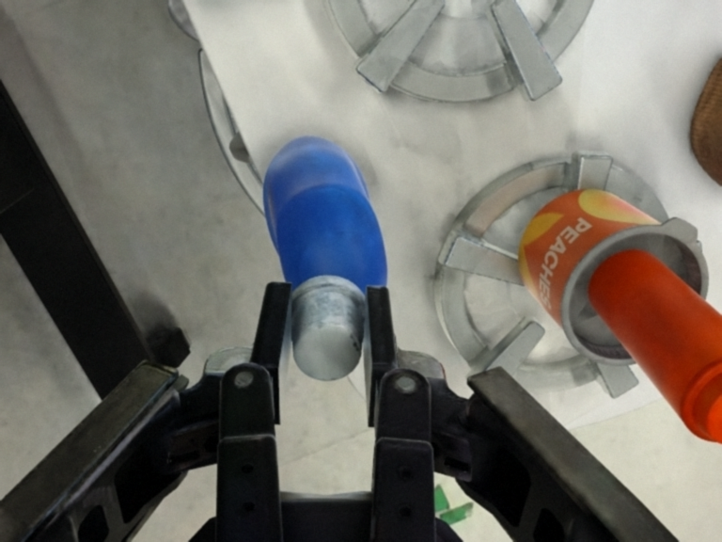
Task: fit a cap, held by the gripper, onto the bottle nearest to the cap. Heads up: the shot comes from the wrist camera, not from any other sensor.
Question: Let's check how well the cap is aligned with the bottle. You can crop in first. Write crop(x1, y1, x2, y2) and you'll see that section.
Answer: crop(230, 170, 420, 360)
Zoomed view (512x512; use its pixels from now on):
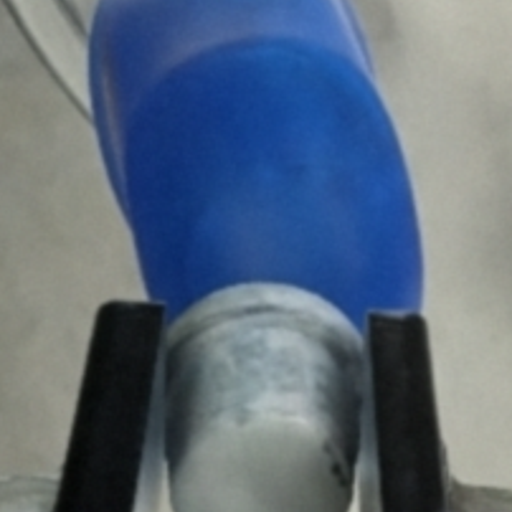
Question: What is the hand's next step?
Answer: Swing the cap's tail end 6° right and 4° closer to the camera, pivoting on its leading end. Shift the cap 6 mm right and 4 mm farther from the camera. Then slide it straight on.
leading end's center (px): [262, 381]
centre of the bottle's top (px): [297, 309]
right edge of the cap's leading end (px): [370, 357]
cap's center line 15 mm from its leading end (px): [261, 447]
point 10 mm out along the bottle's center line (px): [306, 336]
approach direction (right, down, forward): [-0.13, -0.33, 0.93]
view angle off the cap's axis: 28°
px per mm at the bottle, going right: 7.6
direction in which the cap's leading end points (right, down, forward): [-0.04, -0.42, 0.91]
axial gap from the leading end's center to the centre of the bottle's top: 30 mm
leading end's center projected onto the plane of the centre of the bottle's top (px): [241, 291]
